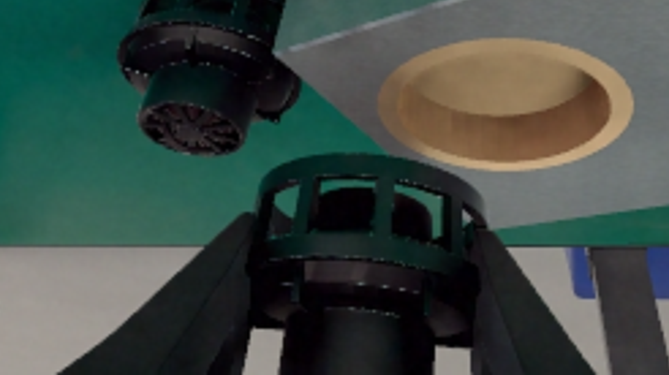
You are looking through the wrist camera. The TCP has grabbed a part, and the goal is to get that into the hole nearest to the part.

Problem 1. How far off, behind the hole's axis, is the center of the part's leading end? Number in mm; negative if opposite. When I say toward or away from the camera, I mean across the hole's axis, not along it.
0.6

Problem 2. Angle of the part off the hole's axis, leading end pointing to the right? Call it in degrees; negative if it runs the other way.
0

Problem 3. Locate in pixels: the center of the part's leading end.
[371, 204]

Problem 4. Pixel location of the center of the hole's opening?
[501, 113]

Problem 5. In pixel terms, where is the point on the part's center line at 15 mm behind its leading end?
[362, 309]

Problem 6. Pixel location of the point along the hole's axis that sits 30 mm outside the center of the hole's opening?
[515, 302]

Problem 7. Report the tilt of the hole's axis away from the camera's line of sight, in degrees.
61

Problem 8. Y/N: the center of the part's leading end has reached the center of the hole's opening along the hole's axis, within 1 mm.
no

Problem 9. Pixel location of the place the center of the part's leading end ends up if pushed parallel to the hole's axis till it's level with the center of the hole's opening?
[380, 109]

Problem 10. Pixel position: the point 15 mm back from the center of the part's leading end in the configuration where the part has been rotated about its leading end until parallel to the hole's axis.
[362, 309]
